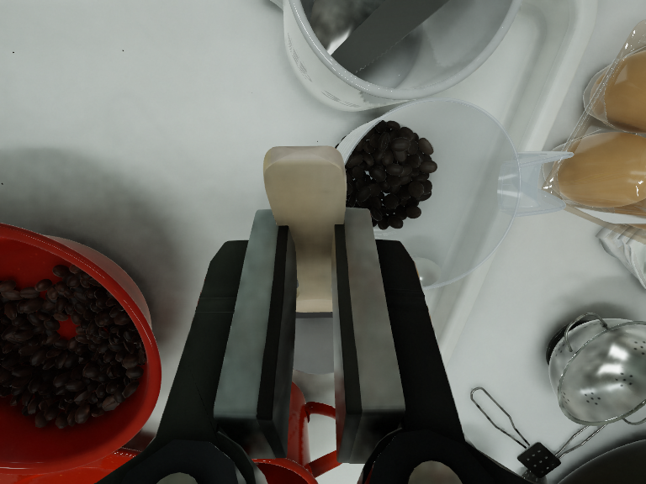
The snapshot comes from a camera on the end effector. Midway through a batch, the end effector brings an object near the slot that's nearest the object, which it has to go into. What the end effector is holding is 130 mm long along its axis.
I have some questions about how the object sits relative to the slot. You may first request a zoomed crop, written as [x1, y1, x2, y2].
[210, 174, 520, 484]
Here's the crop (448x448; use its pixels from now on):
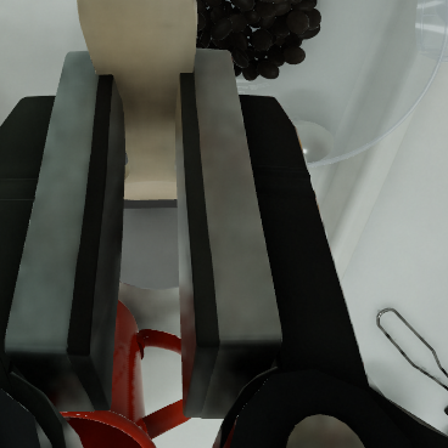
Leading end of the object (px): (155, 196)
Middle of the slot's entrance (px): (155, 194)
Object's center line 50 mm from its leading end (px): (152, 166)

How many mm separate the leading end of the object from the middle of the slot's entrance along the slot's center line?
Can't tell exactly when looking along the axis: probably 0 to 8 mm. A look from the side would help.
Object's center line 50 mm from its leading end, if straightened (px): (142, 230)
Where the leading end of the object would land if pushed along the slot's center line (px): (155, 194)

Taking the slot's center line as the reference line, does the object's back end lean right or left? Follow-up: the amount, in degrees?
Right, 3°

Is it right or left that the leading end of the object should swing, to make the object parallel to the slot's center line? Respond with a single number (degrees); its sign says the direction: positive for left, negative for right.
-3

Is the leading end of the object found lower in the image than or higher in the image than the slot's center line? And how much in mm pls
0 mm

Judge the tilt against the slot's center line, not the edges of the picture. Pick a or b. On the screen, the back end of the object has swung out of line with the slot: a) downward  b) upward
b

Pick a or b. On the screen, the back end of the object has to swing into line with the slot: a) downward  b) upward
a
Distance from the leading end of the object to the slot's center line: 0 mm
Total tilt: 17°
